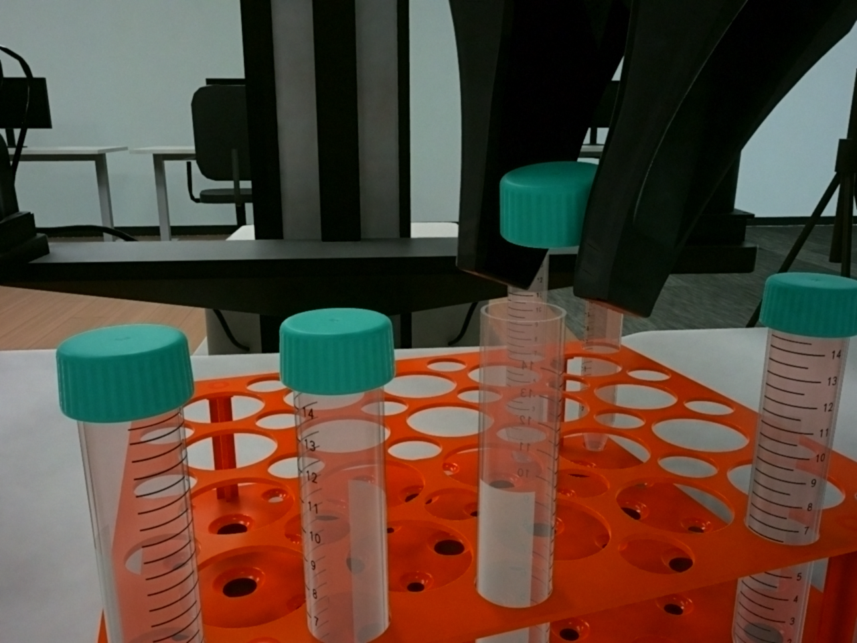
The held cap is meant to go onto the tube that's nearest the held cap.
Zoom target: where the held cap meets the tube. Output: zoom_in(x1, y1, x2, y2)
zoom_in(430, 130, 680, 380)
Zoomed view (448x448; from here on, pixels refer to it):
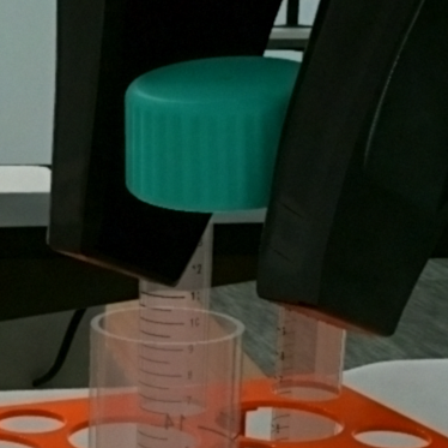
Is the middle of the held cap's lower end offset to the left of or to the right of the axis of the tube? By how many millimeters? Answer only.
5.7 mm right
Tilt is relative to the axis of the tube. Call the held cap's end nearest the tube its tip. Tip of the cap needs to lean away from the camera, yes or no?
No
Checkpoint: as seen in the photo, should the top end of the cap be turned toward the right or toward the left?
right
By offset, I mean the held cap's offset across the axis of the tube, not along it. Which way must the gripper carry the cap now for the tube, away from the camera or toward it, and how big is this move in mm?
Away from the camera, 0.9 mm.
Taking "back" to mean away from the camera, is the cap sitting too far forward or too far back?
too far forward
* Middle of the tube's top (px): (167, 324)
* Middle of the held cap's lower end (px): (227, 178)
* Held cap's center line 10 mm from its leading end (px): (224, 84)
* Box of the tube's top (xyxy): [91, 306, 244, 344]
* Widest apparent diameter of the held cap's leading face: 205 px
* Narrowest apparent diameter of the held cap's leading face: 65 px
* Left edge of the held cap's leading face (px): (125, 183)
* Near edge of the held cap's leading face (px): (229, 212)
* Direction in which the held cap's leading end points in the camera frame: [0.10, 0.90, 0.42]
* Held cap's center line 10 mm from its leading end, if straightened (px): (231, 81)
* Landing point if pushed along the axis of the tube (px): (220, 328)
